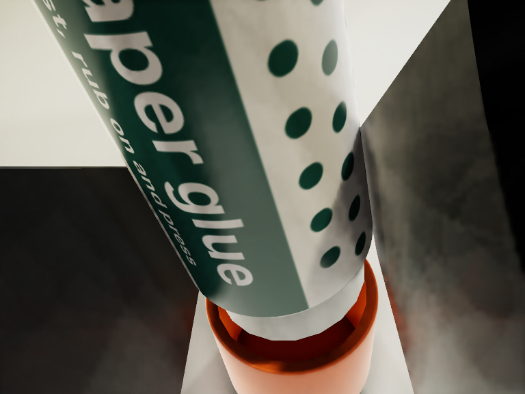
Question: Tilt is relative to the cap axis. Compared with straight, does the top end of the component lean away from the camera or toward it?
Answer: away
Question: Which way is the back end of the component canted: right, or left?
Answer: It's canted left.
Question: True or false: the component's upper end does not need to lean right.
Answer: false
